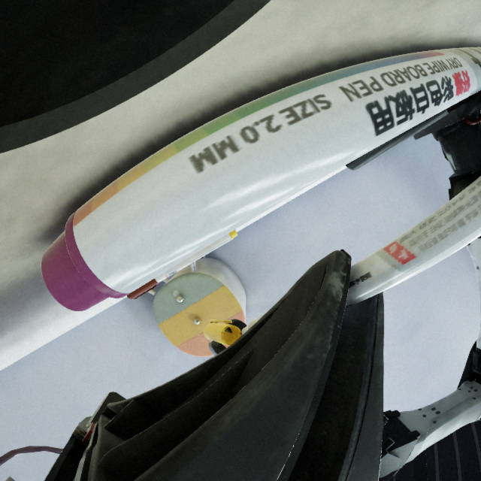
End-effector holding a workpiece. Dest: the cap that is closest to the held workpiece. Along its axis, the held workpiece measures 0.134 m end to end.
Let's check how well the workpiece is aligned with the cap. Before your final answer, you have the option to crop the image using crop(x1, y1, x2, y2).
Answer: crop(180, 290, 280, 390)
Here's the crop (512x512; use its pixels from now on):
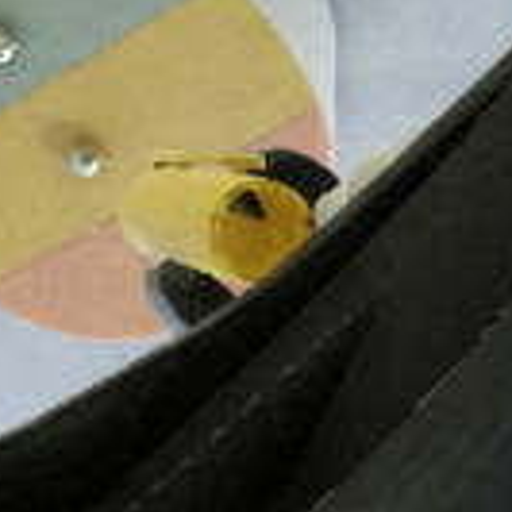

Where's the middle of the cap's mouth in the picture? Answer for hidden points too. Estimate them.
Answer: (262, 232)

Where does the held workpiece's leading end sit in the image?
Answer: (309, 224)

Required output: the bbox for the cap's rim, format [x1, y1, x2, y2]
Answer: [217, 186, 307, 278]

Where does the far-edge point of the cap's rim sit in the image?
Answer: (307, 239)

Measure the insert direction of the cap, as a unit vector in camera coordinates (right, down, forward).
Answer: [-0.35, 0.31, 0.88]

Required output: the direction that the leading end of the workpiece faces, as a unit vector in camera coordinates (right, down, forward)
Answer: [-0.49, 0.49, 0.72]

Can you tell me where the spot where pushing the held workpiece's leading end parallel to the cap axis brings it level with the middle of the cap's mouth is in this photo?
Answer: (286, 220)

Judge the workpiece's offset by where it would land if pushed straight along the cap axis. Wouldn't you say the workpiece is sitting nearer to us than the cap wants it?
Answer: No

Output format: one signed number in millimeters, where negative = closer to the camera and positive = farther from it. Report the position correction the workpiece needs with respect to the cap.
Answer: -2.3

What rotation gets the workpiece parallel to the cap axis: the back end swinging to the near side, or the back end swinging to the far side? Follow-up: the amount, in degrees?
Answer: Unclear from this view: somewhere between 32° to the near side and 24° to the far side. I'd look again from closer, or from another side.

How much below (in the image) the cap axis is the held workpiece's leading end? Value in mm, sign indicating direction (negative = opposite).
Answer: -1.6

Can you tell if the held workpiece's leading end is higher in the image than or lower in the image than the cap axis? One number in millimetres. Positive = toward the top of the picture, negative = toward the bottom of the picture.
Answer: 1.6

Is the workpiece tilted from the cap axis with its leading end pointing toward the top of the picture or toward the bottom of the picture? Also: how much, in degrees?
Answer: Can't tell exactly from this view: probably between 2° up and 54° down. I'd look again from closer, or from another side.
